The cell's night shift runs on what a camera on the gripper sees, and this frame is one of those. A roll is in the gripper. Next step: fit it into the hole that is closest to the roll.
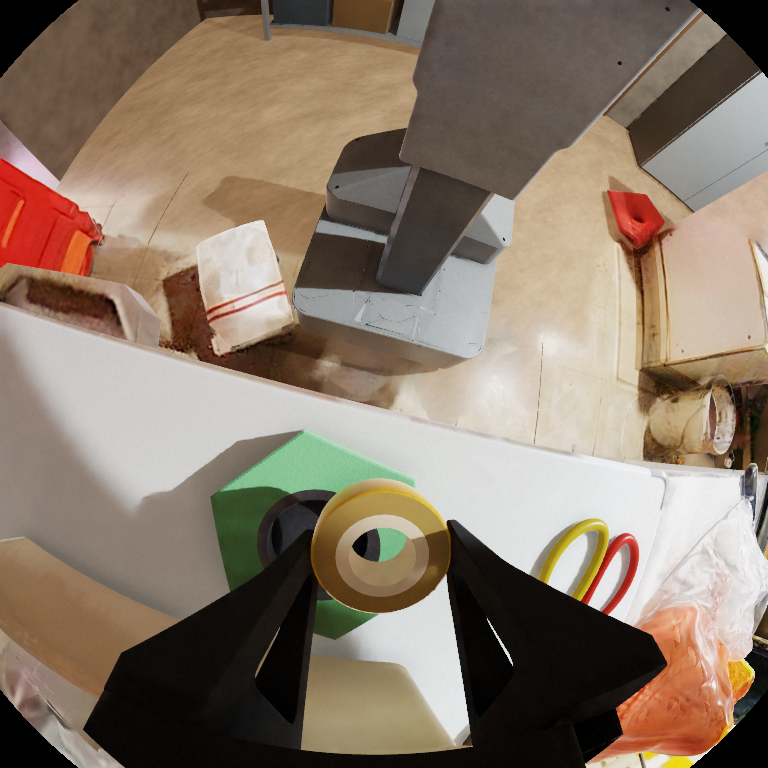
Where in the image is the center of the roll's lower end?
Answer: [378, 536]
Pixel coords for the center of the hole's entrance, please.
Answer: [318, 548]
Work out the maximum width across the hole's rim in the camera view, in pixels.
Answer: 104
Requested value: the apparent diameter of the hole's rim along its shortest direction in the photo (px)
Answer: 92
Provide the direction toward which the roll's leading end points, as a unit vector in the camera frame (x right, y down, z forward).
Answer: [-0.09, 0.08, 0.99]
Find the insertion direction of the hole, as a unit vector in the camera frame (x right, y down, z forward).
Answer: [-0.14, 0.09, 0.99]
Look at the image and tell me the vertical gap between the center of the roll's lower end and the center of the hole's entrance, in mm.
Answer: 27
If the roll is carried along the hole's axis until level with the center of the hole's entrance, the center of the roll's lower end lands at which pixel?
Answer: [370, 515]
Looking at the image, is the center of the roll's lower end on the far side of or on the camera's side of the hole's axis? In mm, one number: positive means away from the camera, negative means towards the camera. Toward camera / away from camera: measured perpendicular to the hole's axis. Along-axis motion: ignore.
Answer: -14
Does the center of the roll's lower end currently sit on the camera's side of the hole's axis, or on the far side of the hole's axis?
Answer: camera's side
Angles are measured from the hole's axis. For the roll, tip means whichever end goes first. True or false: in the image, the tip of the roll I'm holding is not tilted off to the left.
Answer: True
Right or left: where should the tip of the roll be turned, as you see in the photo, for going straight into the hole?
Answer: left
